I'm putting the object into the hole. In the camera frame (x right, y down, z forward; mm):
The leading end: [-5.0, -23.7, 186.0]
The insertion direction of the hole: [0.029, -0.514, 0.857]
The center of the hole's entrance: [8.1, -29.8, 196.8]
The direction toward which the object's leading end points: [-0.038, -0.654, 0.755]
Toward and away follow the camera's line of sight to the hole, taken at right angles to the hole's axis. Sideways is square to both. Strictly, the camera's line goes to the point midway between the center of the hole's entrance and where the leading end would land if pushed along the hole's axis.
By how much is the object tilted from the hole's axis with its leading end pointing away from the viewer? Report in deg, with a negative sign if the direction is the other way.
-10

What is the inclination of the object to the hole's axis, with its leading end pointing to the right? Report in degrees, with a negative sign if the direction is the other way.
-4

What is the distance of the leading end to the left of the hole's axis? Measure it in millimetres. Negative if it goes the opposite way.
12.7
